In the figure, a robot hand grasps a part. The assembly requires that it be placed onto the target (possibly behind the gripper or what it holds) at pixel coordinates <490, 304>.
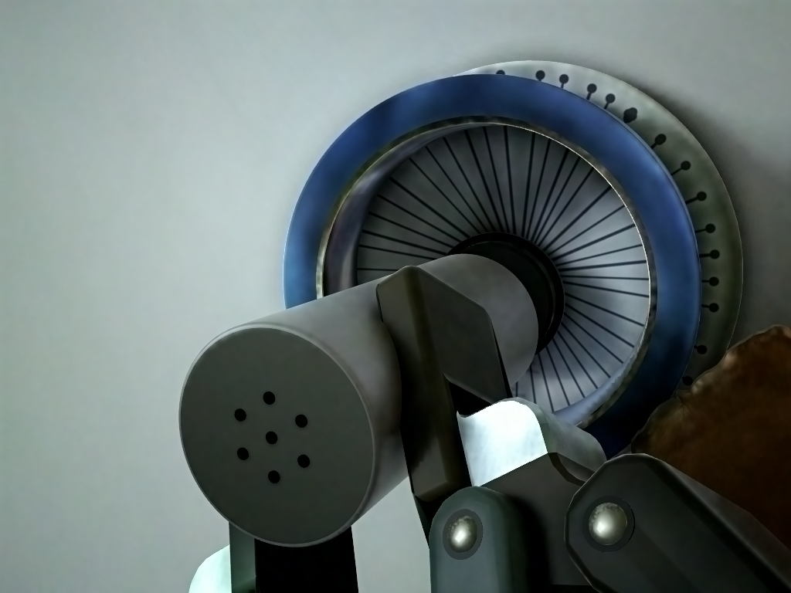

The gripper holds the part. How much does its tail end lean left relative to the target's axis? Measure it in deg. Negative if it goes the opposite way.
6

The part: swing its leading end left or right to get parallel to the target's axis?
Left
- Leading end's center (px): x=466, y=326
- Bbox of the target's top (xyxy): [431, 243, 552, 364]
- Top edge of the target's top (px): x=491, y=242
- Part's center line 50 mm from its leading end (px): x=363, y=385
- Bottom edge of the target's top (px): x=489, y=365
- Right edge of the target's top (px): x=553, y=307
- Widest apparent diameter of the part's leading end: 147 px
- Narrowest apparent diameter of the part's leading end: 135 px
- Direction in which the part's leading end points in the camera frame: [0.41, -0.16, 0.90]
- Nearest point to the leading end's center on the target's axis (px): x=466, y=324
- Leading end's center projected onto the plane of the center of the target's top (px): x=490, y=306
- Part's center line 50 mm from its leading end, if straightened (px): x=396, y=387
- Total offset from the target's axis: 0 mm
